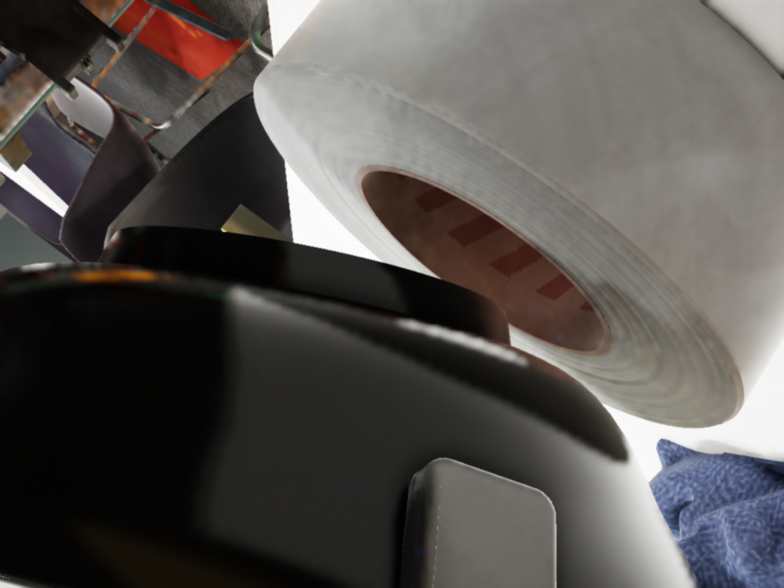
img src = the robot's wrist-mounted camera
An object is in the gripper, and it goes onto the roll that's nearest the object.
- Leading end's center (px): (312, 280)
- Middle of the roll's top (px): (476, 265)
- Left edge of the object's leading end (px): (113, 239)
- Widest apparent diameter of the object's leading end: 402 px
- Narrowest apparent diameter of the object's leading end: 60 px
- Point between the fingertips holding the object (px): (466, 492)
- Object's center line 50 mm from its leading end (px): (269, 484)
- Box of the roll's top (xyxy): [252, 70, 738, 429]
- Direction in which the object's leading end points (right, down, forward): [0.19, -0.97, 0.15]
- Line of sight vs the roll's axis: 74.7 deg
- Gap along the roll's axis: 30 mm
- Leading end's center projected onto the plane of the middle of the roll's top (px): (384, 185)
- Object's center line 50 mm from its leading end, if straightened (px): (184, 448)
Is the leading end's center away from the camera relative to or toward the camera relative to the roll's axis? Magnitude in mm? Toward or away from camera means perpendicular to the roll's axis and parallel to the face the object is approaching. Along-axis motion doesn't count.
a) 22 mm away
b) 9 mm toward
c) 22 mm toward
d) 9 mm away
b
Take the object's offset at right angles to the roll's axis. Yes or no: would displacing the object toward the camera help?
No
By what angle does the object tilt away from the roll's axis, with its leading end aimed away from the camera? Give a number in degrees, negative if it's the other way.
-1.0
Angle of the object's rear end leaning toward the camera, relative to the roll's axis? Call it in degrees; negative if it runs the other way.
-1.0
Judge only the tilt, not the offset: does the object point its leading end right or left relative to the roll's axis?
Left
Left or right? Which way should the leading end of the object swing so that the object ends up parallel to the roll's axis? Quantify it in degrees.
Right, 25.2 deg
